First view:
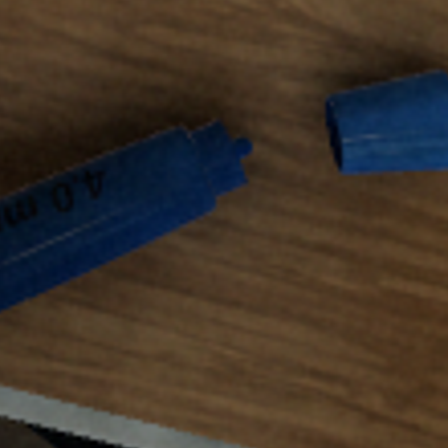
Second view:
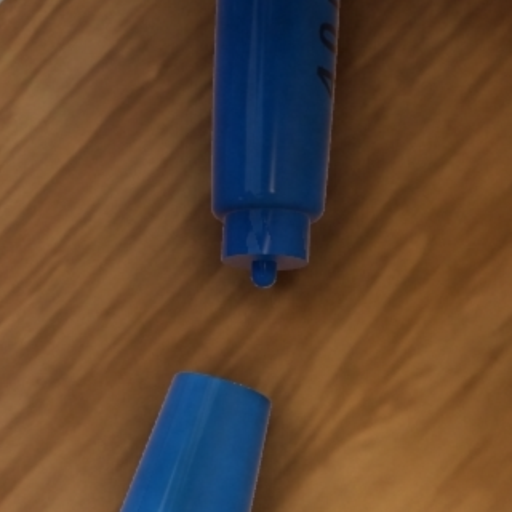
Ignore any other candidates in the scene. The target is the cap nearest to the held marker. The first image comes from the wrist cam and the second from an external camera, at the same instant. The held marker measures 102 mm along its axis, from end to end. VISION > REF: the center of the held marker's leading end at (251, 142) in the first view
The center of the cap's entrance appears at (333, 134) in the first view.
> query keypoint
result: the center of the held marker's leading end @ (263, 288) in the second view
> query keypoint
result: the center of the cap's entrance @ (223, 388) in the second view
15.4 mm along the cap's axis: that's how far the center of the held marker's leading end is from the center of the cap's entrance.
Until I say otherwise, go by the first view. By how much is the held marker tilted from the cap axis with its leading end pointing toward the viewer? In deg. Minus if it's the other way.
-0.6
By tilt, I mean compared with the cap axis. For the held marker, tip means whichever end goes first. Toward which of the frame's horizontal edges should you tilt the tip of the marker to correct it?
Toward the bottom edge
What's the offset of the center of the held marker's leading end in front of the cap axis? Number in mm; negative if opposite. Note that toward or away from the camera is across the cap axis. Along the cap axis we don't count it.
2.2
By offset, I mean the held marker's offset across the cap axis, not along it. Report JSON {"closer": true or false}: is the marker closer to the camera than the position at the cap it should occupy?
{"closer": true}
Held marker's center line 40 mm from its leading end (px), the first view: (51, 230)
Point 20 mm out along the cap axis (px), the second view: (261, 260)
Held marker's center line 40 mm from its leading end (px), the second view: (276, 20)
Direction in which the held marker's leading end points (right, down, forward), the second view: [-0.07, 0.99, -0.09]
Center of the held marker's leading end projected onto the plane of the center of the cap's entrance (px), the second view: (233, 389)
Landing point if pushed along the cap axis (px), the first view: (334, 131)
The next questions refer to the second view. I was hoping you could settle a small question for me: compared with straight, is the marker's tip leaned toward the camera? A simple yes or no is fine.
No
